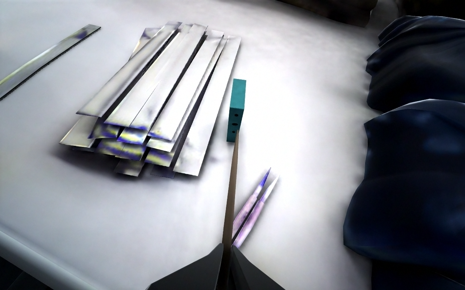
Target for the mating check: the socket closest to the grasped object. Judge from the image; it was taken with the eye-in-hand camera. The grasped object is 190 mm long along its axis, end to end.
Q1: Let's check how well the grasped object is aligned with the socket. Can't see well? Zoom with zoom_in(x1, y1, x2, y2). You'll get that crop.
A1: zoom_in(190, 80, 290, 180)
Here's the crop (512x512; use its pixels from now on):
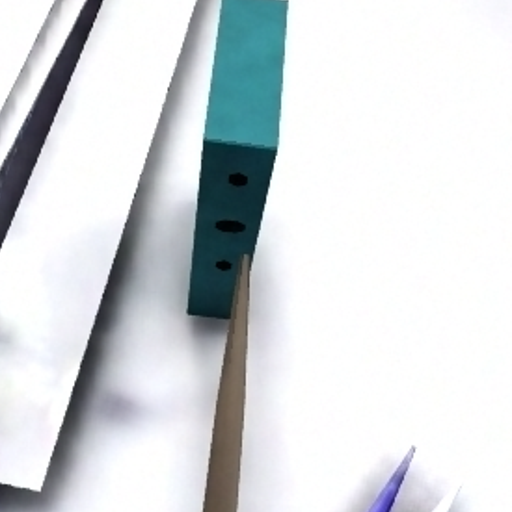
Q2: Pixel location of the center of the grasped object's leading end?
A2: (245, 257)
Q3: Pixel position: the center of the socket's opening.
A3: (230, 226)
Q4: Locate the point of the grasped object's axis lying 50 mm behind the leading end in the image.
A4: (223, 479)
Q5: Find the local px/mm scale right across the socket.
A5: 4.4
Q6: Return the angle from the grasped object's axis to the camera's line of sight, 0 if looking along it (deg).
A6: 56°
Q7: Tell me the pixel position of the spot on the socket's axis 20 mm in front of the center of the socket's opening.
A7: (222, 300)
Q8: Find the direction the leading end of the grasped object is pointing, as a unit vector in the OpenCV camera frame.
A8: [0.10, -0.88, 0.47]
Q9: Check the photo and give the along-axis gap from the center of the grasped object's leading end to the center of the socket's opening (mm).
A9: 11 mm
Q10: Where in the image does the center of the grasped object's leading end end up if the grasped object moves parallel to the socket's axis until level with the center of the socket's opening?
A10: (248, 218)
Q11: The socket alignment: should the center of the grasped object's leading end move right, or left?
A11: left
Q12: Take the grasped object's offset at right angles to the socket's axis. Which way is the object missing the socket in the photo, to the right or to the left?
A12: It's missing it to the right.
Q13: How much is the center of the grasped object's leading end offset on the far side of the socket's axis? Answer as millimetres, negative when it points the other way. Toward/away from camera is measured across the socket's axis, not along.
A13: -4
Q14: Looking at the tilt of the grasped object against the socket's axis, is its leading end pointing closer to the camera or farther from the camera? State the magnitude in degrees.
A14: 0°
